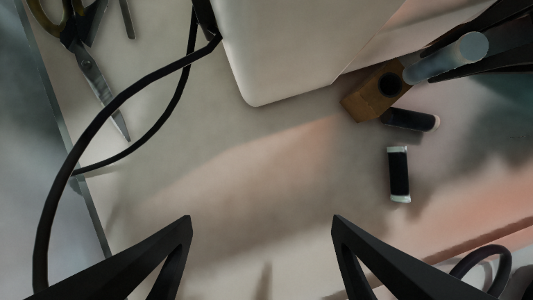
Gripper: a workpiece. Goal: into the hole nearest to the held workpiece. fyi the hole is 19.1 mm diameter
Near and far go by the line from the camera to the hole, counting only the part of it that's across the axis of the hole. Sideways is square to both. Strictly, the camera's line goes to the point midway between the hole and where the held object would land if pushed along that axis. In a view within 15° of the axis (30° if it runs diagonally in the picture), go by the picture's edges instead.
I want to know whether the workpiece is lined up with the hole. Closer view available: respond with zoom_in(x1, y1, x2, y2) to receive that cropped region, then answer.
zoom_in(330, 0, 520, 190)
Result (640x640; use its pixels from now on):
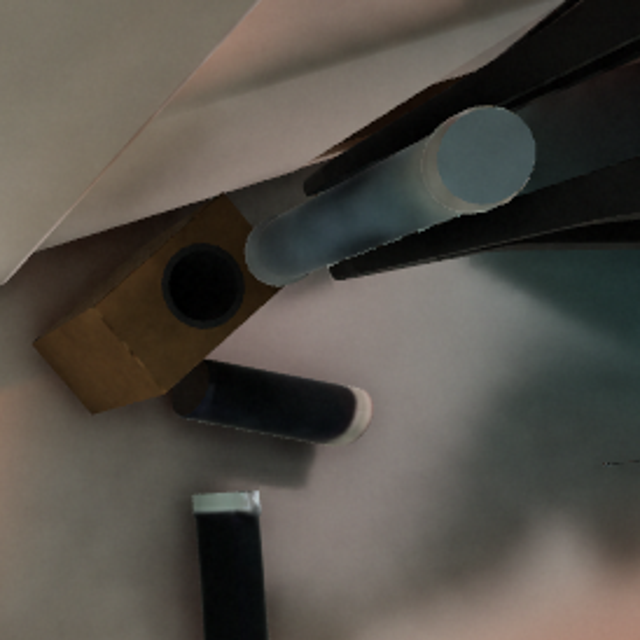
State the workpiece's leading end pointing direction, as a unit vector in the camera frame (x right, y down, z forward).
[0.05, -0.07, 1.00]
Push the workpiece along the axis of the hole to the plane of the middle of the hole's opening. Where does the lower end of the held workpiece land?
(214, 283)
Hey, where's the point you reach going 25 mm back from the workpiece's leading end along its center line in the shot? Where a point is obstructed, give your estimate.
(363, 212)
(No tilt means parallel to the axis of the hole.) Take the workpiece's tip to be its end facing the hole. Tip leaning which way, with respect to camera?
Away from the camera.
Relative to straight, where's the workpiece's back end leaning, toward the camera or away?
It's leaning toward the camera.
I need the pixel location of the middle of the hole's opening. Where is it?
(203, 285)
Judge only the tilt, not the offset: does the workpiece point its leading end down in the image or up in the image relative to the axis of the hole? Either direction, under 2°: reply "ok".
ok
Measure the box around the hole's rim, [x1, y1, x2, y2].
[169, 250, 237, 321]
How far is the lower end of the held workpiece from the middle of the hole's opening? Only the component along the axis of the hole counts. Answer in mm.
22.5 mm
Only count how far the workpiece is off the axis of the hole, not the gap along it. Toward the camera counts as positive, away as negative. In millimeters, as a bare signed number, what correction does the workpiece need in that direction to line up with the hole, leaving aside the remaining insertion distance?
3.1
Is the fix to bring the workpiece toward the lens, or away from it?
Toward the lens, 3.1 mm.
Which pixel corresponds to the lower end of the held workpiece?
(279, 251)
